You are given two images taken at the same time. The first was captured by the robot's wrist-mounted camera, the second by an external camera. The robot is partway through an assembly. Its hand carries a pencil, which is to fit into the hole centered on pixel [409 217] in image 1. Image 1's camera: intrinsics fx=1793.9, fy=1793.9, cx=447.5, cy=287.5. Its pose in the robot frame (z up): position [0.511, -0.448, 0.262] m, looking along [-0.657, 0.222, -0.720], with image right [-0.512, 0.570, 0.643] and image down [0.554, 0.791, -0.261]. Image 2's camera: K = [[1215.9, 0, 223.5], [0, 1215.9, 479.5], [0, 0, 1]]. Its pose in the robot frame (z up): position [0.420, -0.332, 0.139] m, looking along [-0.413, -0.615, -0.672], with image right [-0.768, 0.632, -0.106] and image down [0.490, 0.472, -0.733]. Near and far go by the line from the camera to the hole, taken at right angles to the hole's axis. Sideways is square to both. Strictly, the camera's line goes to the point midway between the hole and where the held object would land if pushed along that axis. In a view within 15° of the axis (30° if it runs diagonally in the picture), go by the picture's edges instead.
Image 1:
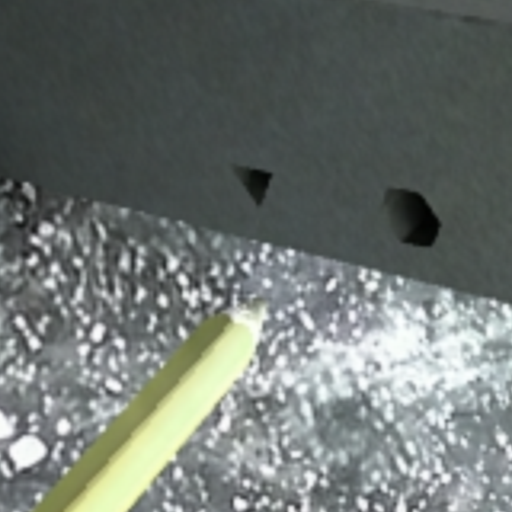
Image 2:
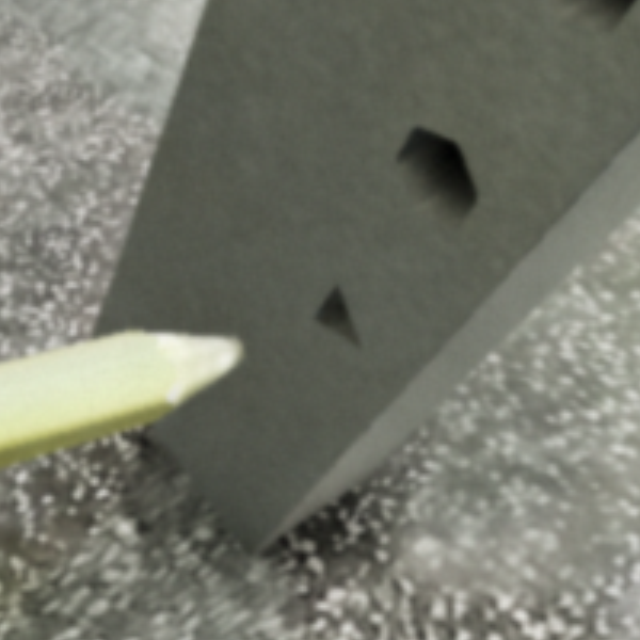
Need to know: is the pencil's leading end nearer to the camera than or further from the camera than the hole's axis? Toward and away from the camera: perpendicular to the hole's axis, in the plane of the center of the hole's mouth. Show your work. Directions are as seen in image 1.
Image 1: leading end at [260, 302], hole at [409, 217]
Image 2: leading end at [238, 350], hole at [435, 178]
Let g be the gap along the axis, d the offset away from image 1's camera, and s the offset downward in image 1
s ≈ -6.0 mm
In image 1 it looks 22.3 mm out along the axis: 0.74 g + 0.67 d + 0.01 s = 22.3
In image 2 it looks 5.0 mm across the axis (down is positive): 0.9 d + 0.44 s = 5.0
Solving: g = 22.5 mm, d = 8.5 mm
Answer: further
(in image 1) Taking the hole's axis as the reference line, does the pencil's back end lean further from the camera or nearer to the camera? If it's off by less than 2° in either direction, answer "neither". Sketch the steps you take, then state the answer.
If it were straight, the pencil would be seen about 53° from end-on
It's seen about 38° from end-on
Its back end leans 53 - 38 = 15° nearer to the camera, so its leading end points further from the camera
Answer: nearer
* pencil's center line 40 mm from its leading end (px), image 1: [121, 463]
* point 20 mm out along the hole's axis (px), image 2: [276, 267]
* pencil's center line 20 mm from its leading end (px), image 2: [59, 399]
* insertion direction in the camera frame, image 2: [0.77, -0.49, 0.41]
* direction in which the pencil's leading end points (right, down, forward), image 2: [0.77, -0.27, 0.58]
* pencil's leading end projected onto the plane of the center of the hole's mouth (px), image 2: [406, 252]
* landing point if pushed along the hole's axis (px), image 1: [351, 215]
